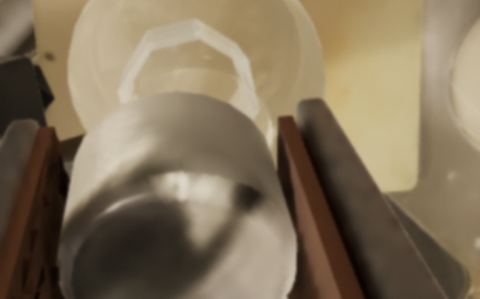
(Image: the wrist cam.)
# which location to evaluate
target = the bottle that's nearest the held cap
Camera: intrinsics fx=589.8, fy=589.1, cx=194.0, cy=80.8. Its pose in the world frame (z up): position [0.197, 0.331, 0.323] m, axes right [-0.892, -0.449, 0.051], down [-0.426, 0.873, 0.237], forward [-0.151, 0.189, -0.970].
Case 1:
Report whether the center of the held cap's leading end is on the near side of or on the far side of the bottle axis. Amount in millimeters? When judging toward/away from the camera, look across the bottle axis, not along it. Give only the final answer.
far side, 7.4 mm

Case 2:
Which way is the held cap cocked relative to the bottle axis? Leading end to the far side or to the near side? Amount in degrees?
near side, 15.1°

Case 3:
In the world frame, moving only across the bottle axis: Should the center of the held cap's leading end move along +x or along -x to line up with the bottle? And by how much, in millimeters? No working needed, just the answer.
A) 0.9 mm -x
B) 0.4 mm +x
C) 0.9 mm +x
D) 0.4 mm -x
C

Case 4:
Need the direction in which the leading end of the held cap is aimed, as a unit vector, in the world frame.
[0.13, -0.22, -0.97]

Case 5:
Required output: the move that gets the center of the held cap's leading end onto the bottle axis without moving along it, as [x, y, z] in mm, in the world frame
[0.9, -8.2, 0.0]

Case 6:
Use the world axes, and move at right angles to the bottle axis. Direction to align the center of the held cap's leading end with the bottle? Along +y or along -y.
-y
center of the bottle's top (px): [188, 101]
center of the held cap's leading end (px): [174, 178]
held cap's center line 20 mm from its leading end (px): [180, 282]
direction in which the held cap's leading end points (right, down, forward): [-0.07, -0.48, 0.87]
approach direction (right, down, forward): [-0.05, -0.24, 0.97]
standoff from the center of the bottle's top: 15.2 mm
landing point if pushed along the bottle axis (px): [172, 143]
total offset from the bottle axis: 8.2 mm
